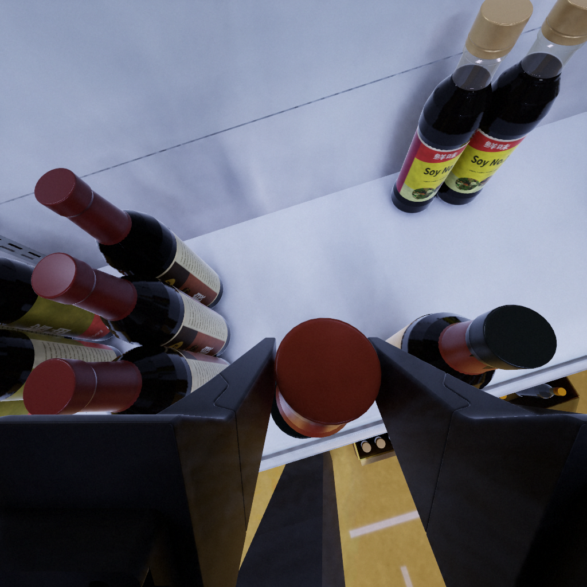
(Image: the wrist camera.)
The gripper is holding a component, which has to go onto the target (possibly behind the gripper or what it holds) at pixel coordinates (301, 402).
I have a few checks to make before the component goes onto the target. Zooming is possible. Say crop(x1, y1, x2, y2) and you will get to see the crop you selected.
crop(210, 290, 380, 460)
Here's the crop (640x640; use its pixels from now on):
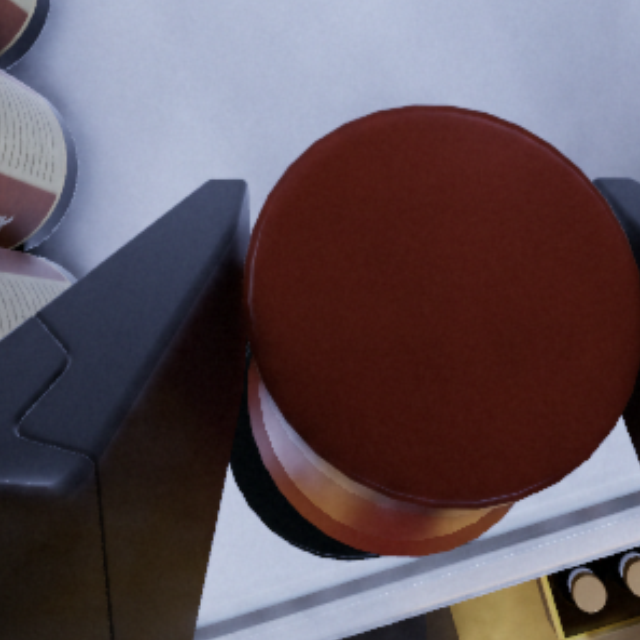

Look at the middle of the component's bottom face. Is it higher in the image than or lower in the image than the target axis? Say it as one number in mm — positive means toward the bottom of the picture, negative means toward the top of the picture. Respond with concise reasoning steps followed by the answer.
Leading end at (396, 389), target at (342, 425)
Gap along the axis ≈ 6.8 mm
Pushed straight on, it lands at (398, 386)
Its miss has a component of 39.6 px toward the top of the picture
Scale that way ≈ 7.9 px/mm
Offset = 39.6 / 7.9 = 5.0 mm
=> -5.0

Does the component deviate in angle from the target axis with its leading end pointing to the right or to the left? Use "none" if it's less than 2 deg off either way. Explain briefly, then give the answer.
Leading end at (396, 389)
50 mm back along its center line: (434, 297)
If it were straight, that would be at (379, 420)
The difference has a component of 57.9 px to the right
At about 11.71 px/mm, that's 57.9 / 11.71 = 4.9 mm
Its tail end leans asin(4.9 / 50) = 6° that way, so its leading end points to the left
=> left

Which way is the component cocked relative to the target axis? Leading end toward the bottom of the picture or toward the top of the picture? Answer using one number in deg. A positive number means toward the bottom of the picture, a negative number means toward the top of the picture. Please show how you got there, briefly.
Leading end at (396, 389)
50 mm back along its center line: (434, 297)
If it were straight, that would be at (379, 420)
The difference has a component of 123.2 px toward the top of the picture
At about 12.33 px/mm, that's 123.2 / 12.33 = 10.0 mm
Its tail end leans asin(10.0 / 50) = 12° that way, so its leading end points toward the bottom of the picture
=> 12
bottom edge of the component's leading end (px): (402, 559)
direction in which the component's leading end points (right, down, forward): [0.00, 0.47, 0.88]
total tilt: 13 deg
